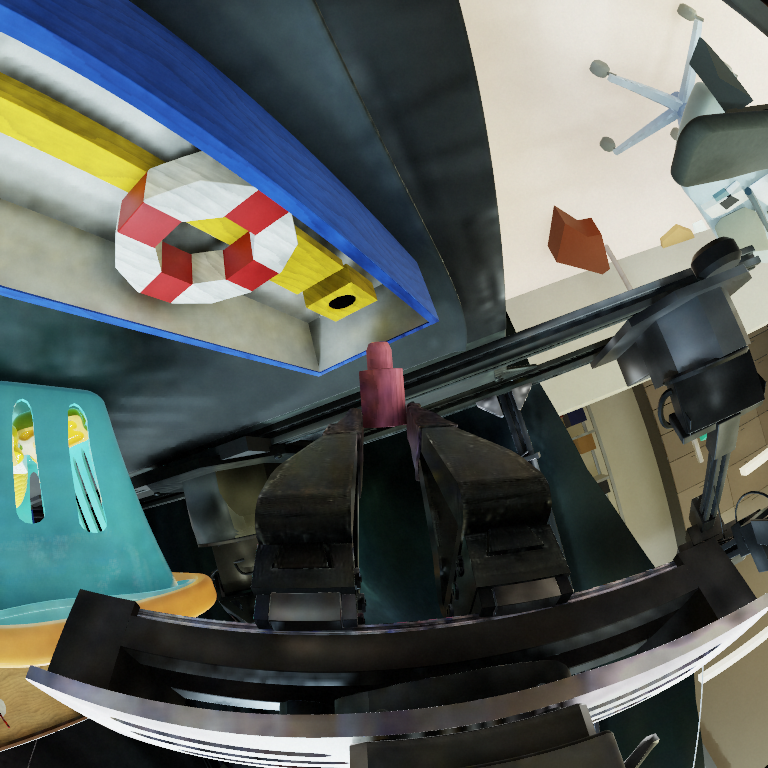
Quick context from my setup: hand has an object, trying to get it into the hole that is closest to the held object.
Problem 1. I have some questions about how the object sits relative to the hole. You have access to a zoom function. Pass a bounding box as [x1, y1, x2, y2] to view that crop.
[290, 260, 470, 440]
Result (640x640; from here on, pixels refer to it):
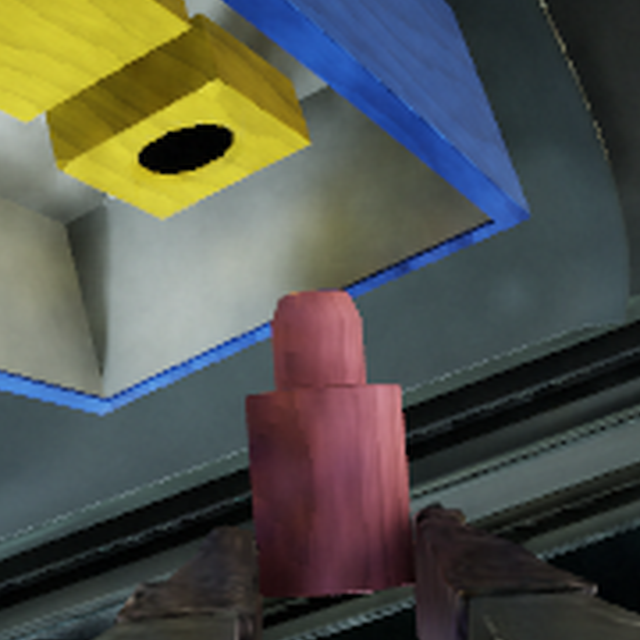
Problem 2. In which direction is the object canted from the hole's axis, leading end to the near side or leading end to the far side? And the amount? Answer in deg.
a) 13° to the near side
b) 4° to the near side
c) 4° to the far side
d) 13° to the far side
a
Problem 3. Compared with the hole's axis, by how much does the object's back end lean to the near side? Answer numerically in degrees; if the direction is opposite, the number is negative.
-13
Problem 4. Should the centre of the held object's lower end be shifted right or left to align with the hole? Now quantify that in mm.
Left, 9.1 mm
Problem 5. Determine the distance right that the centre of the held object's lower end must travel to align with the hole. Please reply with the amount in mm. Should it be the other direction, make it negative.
-9.1
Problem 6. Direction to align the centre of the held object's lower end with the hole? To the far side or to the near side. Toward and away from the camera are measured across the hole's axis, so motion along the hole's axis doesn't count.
Near side
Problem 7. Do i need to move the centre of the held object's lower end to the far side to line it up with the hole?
No
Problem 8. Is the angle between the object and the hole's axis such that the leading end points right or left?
Right
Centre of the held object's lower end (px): (313, 294)
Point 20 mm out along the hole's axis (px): (231, 311)
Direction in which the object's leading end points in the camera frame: [-0.08, -1.00, 0.04]
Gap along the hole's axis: 19.2 mm
